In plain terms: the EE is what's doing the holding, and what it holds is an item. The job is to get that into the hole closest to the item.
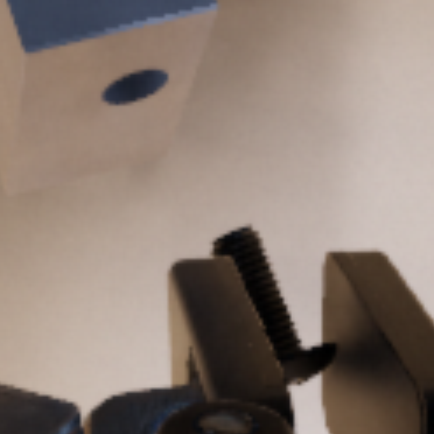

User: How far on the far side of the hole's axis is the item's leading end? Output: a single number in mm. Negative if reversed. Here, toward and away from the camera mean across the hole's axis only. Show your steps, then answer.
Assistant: Leading end at (231, 233), hole at (135, 87)
Gap along the axis ≈ 20.8 mm
Pushed straight in, it lands at (172, 80)
Its miss has a component of 6.8 px away from the camera
Scale that way ≈ 3.26 px/mm
Offset = 6.8 / 3.26 = 2.1 mm
=> 2.1

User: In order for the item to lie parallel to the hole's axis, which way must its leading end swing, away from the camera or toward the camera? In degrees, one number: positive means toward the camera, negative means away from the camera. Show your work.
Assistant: Leading end at (231, 233)
10 mm back along its center line: (262, 315)
If it were straight, that would be at (261, 312)
The difference has a component of 3.2 px away from the camera
At about 2.16 px/mm, that's 3.2 / 2.16 = 1.5 mm
Its back end leans asin(1.5 / 10) = 9° that way, so its leading end points toward the camera
=> -9

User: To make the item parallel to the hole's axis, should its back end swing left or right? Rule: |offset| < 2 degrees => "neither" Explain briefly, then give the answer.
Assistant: Leading end at (231, 233)
10 mm back along its center line: (262, 315)
If it were straight, that would be at (261, 312)
The difference has a component of 0.0 px right
At about 8.85 px/mm, that's 0.0 / 8.85 = 0.0 mm
Its back end leans asin(0.0 / 10) = 0° that way
=> neither

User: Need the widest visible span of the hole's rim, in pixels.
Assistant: 70

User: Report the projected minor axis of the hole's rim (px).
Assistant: 28

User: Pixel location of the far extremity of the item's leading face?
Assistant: (232, 237)

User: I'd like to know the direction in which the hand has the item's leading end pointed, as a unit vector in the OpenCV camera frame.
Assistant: [-0.30, -0.90, 0.31]

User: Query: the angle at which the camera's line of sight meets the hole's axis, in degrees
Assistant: 66

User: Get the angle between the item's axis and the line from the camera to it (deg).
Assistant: 81
